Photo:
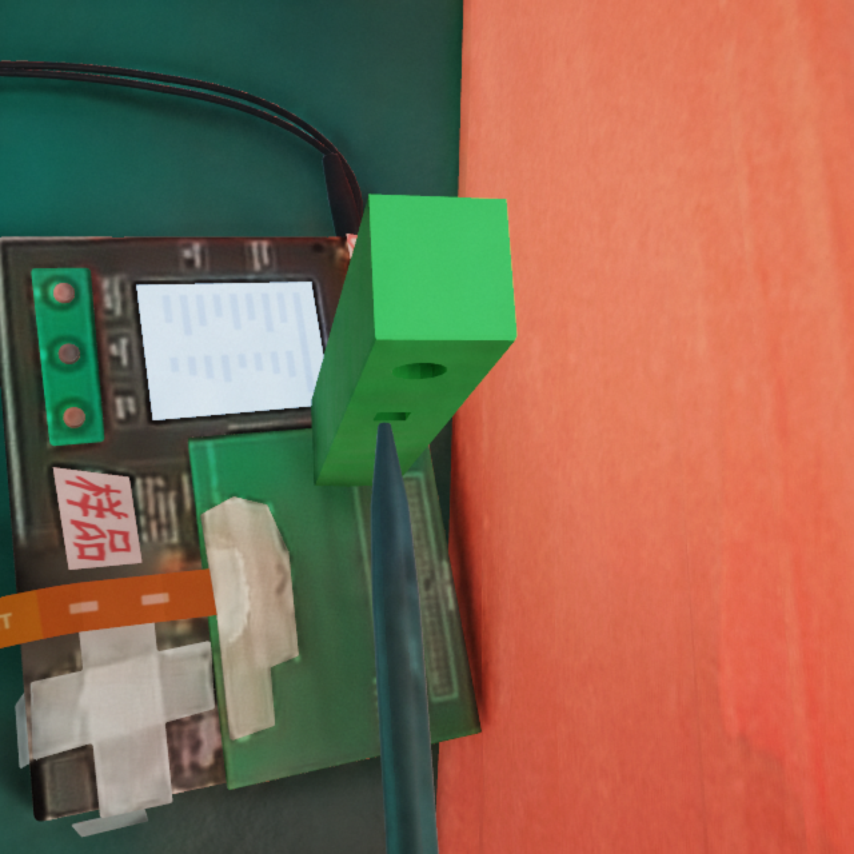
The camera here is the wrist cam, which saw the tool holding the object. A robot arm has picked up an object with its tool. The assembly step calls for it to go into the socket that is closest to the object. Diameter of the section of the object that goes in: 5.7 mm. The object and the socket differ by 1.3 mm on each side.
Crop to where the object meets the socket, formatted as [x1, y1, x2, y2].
[210, 290, 520, 600]
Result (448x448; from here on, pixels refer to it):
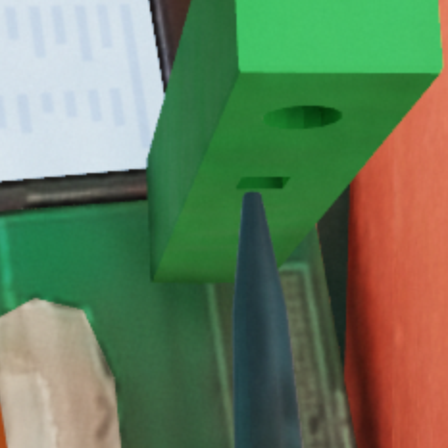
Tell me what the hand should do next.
Tilt the object's tail end 6° away from the camera, pivoting on its leading end. Move the object 5 mm right and 3 mm toward the camera. Then guide it straight in.
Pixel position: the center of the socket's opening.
(301, 117)
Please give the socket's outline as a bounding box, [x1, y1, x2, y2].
[261, 105, 342, 129]
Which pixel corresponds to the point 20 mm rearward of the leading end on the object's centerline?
(264, 385)
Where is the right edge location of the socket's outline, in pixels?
(342, 115)
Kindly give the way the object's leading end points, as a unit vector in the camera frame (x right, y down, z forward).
[-0.08, -0.94, 0.33]
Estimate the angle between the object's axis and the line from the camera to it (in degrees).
70°
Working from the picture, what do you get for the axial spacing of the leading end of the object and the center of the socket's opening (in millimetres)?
7 mm
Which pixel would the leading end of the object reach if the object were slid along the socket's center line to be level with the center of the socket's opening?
(248, 128)
